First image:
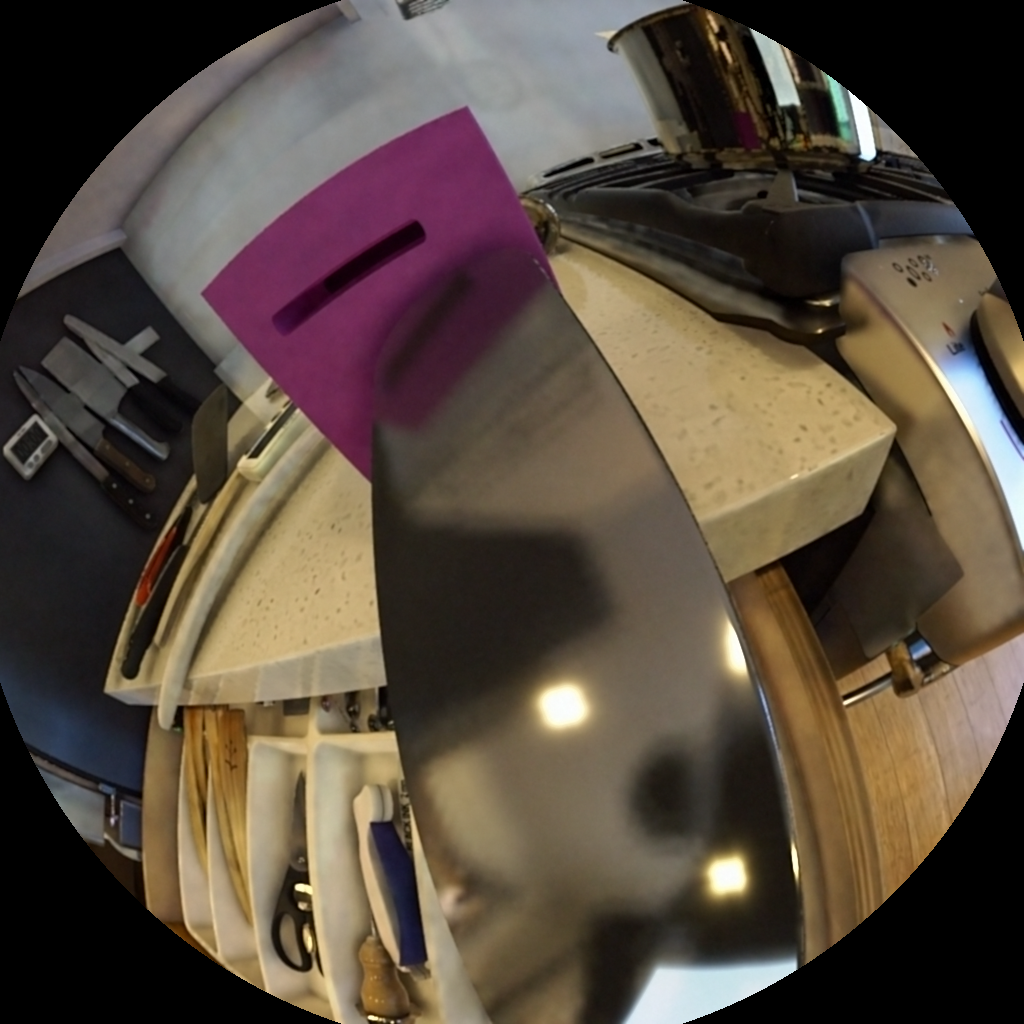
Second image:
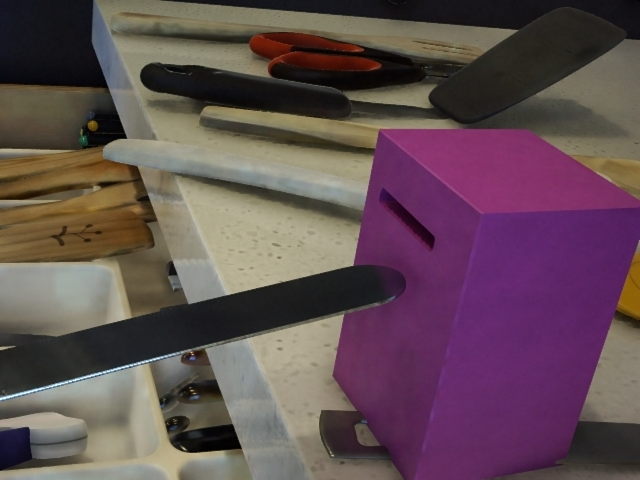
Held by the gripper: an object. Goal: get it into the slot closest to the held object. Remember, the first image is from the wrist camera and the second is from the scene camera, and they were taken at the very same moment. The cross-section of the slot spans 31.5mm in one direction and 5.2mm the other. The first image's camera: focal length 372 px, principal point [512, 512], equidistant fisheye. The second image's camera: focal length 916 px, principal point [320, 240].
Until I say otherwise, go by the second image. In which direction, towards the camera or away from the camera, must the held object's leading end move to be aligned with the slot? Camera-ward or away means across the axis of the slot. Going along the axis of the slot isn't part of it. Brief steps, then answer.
The second image: leading end at [401, 275], slot at [405, 218]
The first image: leading end at [441, 282], slot at [343, 277]
Let g be the gap along the axis, d the offset away from the second image's camera, and s the offset downward in the second image
s ≈ 14.9 mm
In the second image it looks 1.5 mm out along the axis: 0.87 g + 0.5 d - 0.02 s = 1.5
In the first image it looks -11.7 mm out along the axis: 0.25 g + 0.86 d - 0.45 s = -11.7
Solving: g = 6.5 mm, d = -7.7 mm
So: away
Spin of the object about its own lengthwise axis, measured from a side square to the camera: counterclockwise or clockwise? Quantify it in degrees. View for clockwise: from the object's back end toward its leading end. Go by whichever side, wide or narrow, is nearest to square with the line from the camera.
clockwise, 23 deg
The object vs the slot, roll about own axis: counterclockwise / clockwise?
counterclockwise
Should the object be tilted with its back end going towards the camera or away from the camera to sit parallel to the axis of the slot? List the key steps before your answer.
If it were straight, the object would be seen about 61° from end-on
It's seen about 73° from end-on
Its back end leans 73 - 61 = 12° away from the camera, so its leading end points towards the camera
So: towards
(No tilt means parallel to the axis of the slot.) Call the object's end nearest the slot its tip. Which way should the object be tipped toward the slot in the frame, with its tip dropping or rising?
dropping
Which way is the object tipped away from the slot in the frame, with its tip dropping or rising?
rising
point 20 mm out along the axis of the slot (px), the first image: [310, 303]
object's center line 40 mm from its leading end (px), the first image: [481, 494]
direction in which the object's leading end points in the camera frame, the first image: [-0.21, -0.85, 0.48]
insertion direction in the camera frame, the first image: [-0.20, -0.70, 0.69]
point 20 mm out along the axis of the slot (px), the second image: [338, 221]
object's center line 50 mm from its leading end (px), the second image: [213, 321]
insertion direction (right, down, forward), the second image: [0.91, -0.05, 0.41]
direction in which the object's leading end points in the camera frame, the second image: [0.95, -0.22, 0.22]
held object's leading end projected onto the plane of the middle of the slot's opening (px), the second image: [423, 273]
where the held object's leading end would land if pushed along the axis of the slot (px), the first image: [440, 276]
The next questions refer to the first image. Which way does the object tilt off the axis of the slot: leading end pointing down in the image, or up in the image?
up
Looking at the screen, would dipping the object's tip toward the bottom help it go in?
Yes
